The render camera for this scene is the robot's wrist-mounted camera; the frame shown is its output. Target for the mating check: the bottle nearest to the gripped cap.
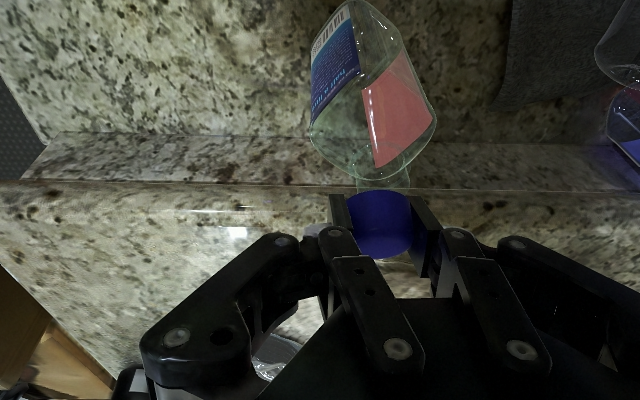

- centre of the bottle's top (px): [383, 187]
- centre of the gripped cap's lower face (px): [375, 208]
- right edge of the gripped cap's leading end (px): [410, 203]
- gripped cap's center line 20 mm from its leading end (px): [379, 248]
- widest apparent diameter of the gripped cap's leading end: 69 px
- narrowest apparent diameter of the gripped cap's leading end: 35 px
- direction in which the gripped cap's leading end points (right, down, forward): [-0.01, -0.85, 0.53]
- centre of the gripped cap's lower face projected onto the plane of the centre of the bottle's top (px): [372, 188]
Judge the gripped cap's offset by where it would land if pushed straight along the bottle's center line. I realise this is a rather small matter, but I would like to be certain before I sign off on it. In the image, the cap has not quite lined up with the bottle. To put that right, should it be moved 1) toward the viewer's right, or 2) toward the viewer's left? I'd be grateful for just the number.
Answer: 1
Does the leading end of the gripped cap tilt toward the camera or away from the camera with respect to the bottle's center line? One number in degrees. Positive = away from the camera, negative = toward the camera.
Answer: -12
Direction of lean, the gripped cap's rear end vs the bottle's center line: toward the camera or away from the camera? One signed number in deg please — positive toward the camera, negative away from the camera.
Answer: -12
